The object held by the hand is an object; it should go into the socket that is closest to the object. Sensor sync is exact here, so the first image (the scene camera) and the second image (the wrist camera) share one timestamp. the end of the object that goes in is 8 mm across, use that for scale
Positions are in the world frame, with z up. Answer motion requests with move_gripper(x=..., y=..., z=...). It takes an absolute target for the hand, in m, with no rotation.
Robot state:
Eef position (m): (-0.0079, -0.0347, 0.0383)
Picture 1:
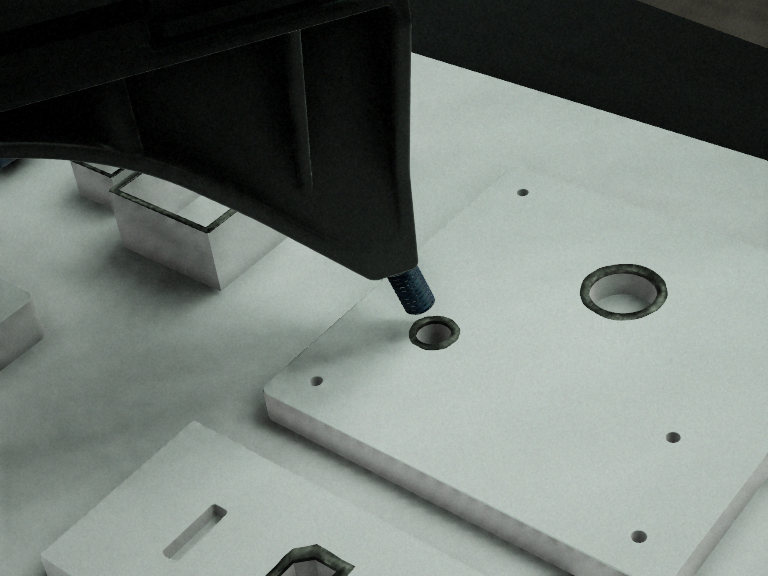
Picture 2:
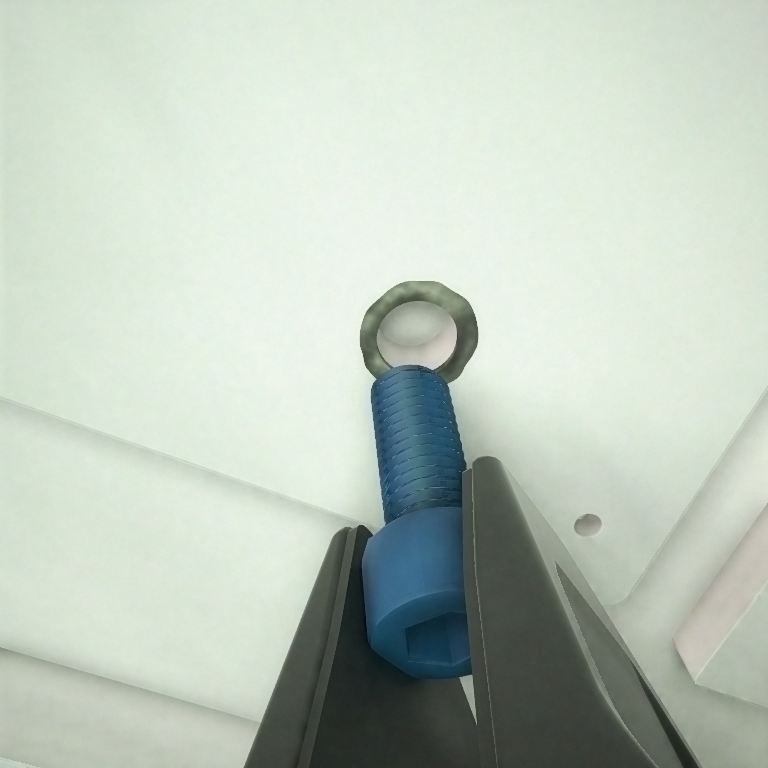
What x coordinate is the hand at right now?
-0.0079

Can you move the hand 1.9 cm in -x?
move_gripper(x=-0.0269, y=-0.0347, z=0.0383)
